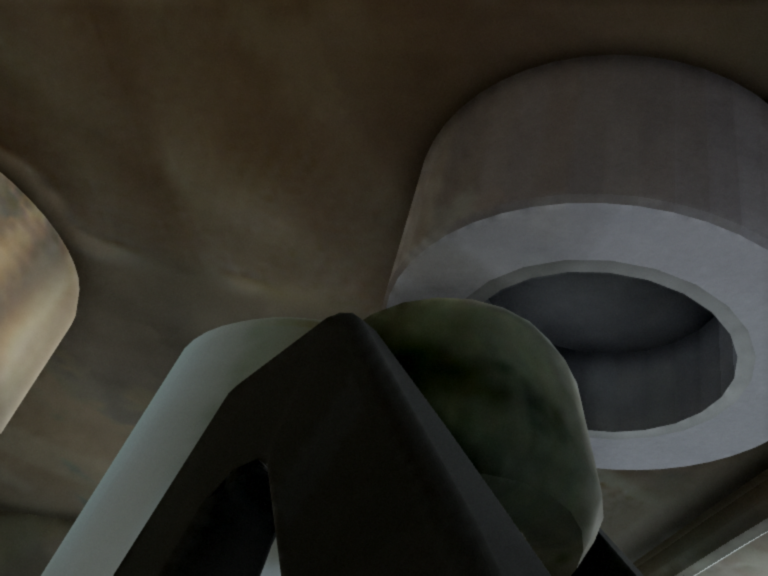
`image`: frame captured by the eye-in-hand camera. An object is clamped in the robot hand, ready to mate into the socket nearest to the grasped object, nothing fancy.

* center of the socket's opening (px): (593,360)
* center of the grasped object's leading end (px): (440,388)
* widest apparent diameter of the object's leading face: 252 px
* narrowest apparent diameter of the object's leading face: 174 px
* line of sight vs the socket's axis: 54 degrees
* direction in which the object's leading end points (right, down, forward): [0.01, -0.64, 0.77]
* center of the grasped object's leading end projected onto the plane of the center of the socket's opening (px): (453,331)

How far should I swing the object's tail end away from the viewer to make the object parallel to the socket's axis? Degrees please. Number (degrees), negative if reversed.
10

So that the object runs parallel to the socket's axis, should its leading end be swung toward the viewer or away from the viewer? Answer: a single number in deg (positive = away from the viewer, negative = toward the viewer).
-10

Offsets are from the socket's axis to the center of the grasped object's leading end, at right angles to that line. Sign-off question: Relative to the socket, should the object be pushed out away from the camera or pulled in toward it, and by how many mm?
Out away from the camera, 1.2 mm

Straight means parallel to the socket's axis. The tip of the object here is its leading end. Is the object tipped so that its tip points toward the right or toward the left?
Its tip points toward the left.

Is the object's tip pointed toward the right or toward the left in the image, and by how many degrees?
Toward the left, 12°
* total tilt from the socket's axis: 16 degrees
